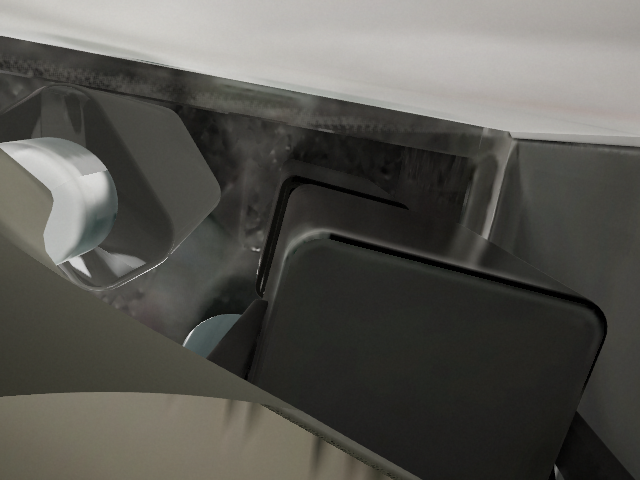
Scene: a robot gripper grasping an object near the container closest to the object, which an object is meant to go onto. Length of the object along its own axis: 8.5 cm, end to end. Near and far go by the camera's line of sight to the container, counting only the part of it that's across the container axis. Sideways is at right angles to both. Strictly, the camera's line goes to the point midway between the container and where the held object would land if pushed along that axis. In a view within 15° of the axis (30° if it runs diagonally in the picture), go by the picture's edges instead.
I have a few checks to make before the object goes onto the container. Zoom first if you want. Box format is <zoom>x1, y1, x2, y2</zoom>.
<zoom>150, 90, 540, 480</zoom>
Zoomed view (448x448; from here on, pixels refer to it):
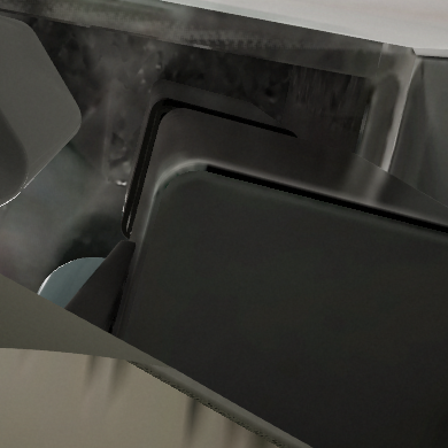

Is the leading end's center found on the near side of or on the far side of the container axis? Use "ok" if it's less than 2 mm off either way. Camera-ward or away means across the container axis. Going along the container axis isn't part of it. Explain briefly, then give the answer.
Leading end at (241, 229), container at (211, 191)
Gap along the axis ≈ 64.1 mm
Pushed straight on, it lands at (220, 181)
Its miss has a component of 5.9 px to the near side
Scale that way ≈ 2.26 px/mm
Offset = 5.9 / 2.26 = 2.6 mm
=> near side
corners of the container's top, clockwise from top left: (161, 104), (299, 142), (257, 272), (124, 240)
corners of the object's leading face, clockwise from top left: (165, 102), (373, 157), (310, 344), (113, 299)
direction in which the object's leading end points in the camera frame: [-0.05, -0.21, 0.98]
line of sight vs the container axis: 16°
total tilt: 1°
